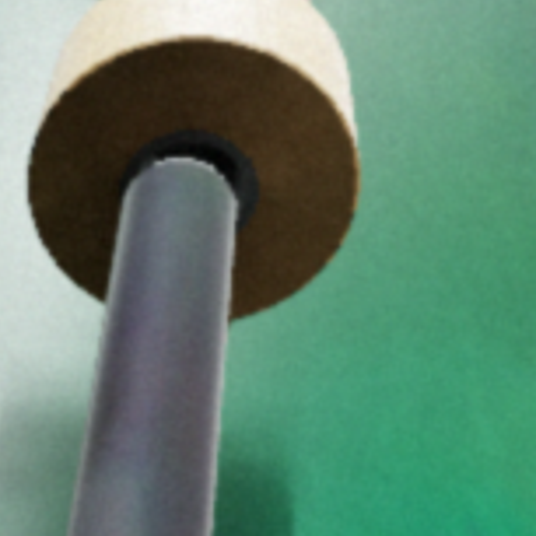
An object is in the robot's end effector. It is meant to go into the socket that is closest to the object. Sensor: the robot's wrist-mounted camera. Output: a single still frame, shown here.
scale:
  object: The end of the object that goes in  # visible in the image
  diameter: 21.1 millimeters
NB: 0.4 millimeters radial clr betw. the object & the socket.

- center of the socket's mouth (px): (188, 192)
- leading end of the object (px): (180, 195)
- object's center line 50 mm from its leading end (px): (158, 378)
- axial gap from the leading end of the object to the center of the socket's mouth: 8 mm
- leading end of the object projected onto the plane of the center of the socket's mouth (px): (182, 175)

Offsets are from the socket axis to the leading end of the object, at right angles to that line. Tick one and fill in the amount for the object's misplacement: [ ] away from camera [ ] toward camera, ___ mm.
Toward camera, 4 mm

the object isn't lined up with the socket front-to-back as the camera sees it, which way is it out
forward, toward the camera

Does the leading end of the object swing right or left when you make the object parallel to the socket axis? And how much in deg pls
left, 1 degree

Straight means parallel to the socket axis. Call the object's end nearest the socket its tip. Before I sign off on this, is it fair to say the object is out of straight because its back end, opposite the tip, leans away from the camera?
Yes
